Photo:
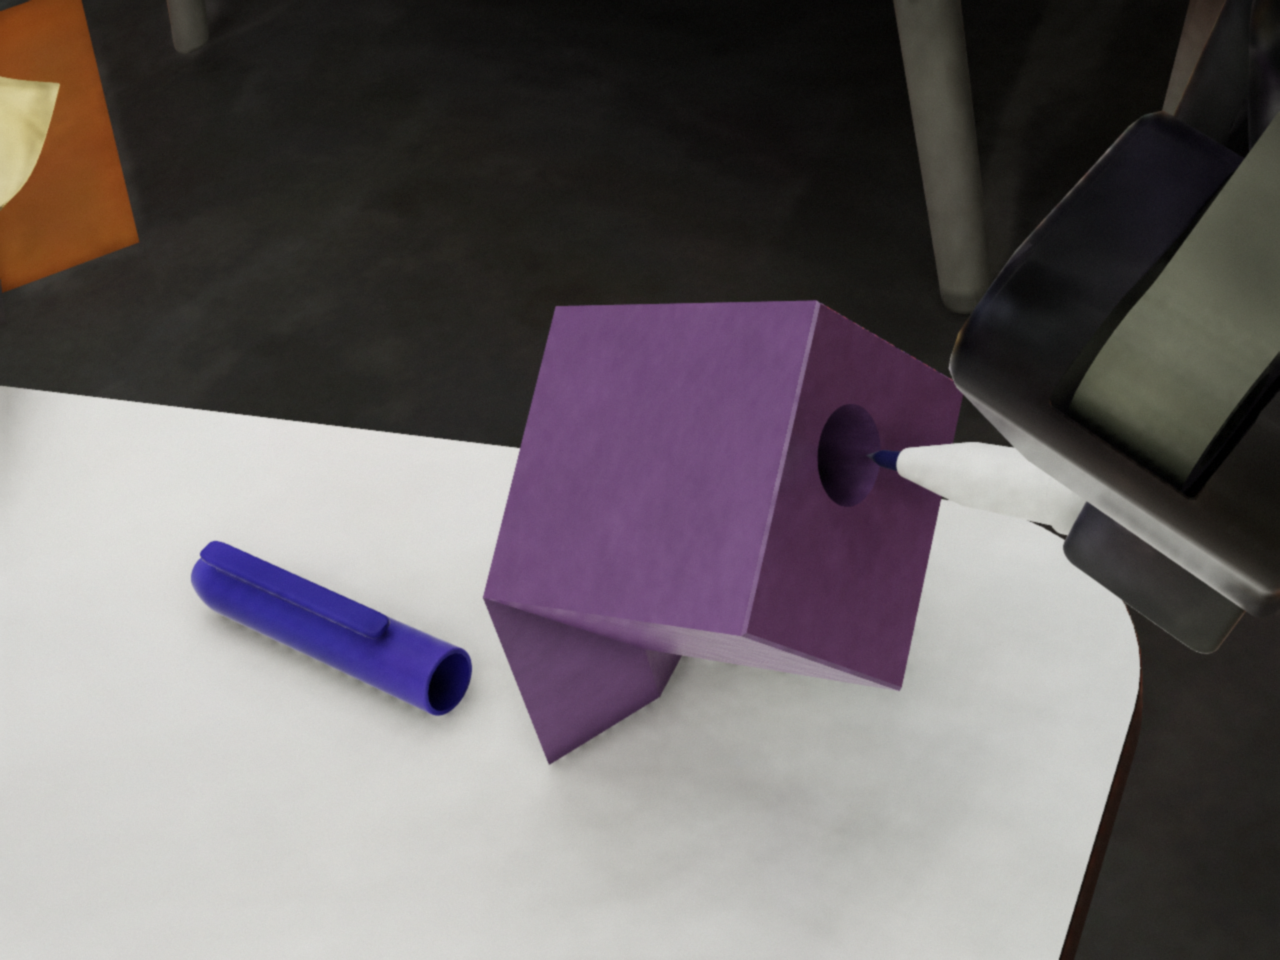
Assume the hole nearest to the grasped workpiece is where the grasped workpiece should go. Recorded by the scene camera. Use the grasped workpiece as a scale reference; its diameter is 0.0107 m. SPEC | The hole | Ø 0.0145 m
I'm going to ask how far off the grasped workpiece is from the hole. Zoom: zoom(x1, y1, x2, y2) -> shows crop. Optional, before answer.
zoom(710, 180, 1160, 630)
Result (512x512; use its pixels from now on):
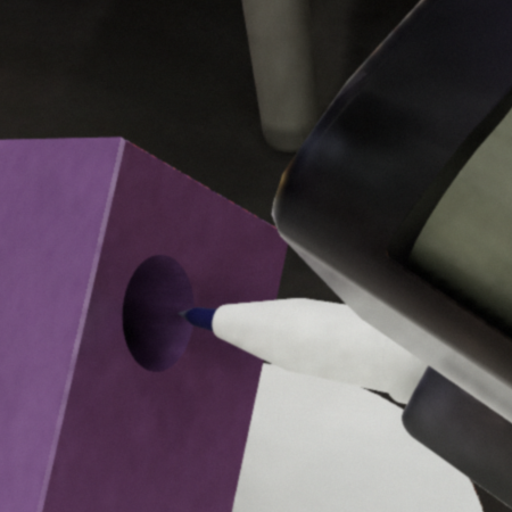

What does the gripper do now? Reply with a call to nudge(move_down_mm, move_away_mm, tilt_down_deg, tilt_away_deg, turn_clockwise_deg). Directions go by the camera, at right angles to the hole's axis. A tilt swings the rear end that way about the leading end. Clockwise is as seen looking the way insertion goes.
nudge(0.1, 0.2, -6, 2, 0)

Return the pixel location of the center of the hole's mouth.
(159, 313)

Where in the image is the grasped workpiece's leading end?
(177, 313)

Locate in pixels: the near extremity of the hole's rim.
(122, 311)

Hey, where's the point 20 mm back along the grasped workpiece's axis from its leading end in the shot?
(309, 337)

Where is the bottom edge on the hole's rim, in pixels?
(155, 371)

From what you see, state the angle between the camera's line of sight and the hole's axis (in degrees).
52

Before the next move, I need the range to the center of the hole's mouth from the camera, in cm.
25.6 cm

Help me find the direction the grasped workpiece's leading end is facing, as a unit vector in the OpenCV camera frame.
[-0.68, -0.15, 0.72]

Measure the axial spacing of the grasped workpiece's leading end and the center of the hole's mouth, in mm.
3

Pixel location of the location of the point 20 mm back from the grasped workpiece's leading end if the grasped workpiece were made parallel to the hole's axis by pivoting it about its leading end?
(315, 320)

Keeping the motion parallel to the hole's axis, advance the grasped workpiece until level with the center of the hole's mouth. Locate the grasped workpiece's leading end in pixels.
(157, 312)
